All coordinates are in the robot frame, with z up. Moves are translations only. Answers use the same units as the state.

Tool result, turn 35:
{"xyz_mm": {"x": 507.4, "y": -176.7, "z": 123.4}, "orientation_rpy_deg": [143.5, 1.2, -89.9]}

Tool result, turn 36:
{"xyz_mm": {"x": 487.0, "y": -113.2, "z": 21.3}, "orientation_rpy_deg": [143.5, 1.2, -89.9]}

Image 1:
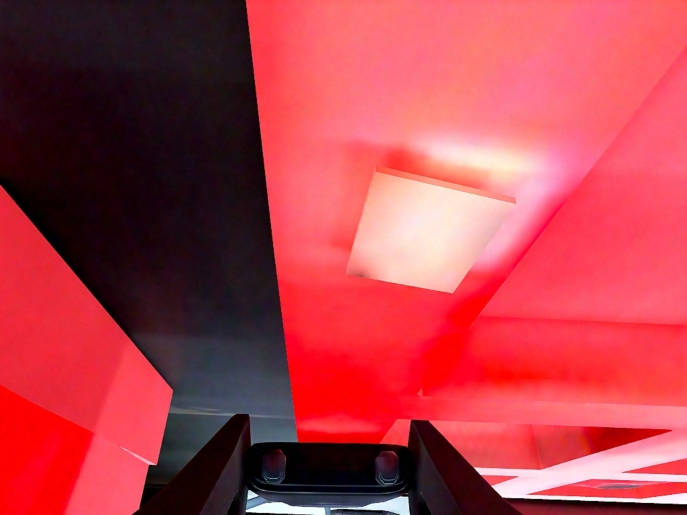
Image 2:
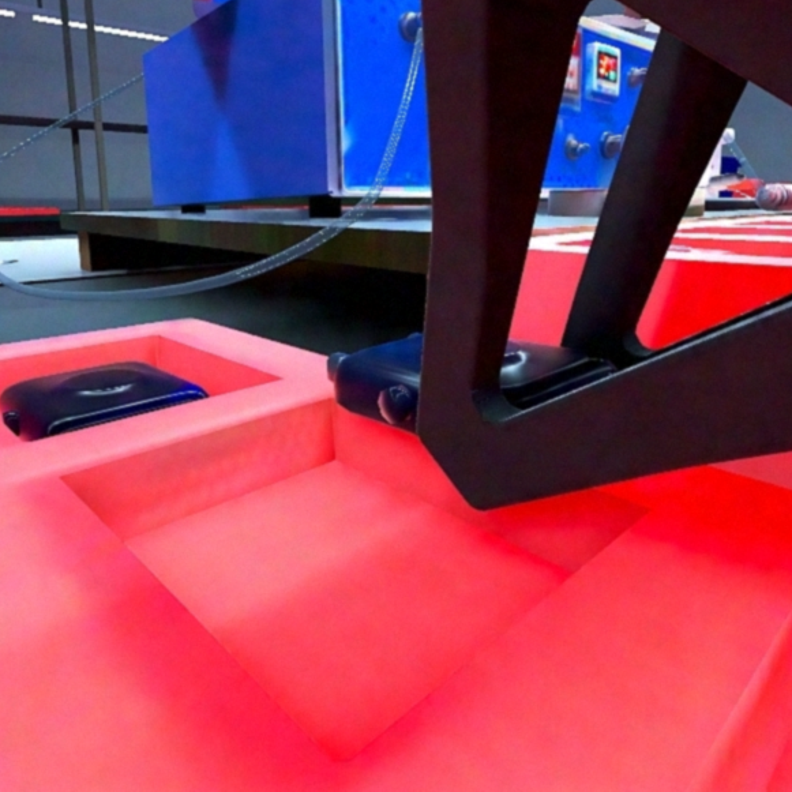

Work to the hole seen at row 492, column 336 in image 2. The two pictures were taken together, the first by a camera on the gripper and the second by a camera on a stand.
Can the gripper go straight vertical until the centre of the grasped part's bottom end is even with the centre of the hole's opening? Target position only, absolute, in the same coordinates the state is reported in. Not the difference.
{"x": 487.0, "y": -113.2, "z": 19.7}
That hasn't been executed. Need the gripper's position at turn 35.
{"x": 507.4, "y": -176.7, "z": 123.4}
